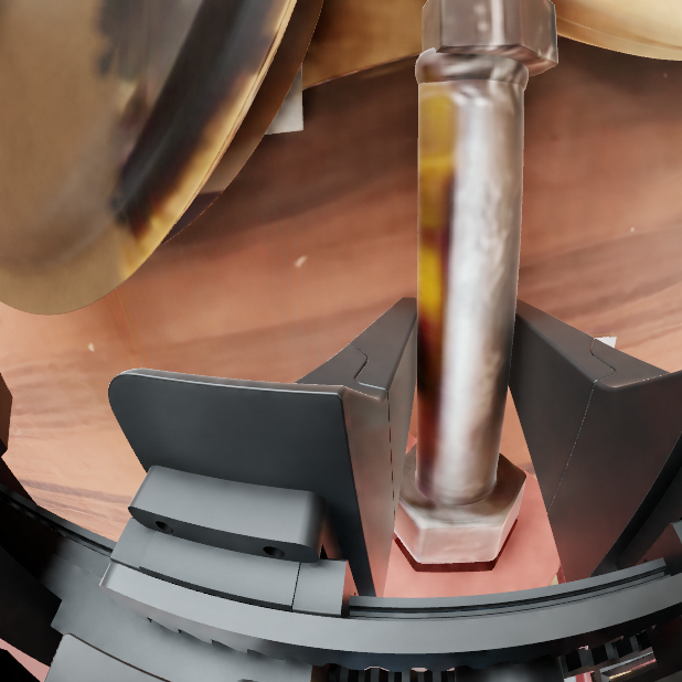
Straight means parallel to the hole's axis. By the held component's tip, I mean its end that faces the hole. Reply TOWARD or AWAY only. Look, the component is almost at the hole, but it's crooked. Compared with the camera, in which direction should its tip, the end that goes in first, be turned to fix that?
AWAY

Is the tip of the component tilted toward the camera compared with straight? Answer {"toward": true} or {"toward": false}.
{"toward": true}

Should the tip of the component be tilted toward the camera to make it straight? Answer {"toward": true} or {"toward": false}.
{"toward": false}

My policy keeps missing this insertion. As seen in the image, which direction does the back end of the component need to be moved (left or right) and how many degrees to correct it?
Right, 5 degrees
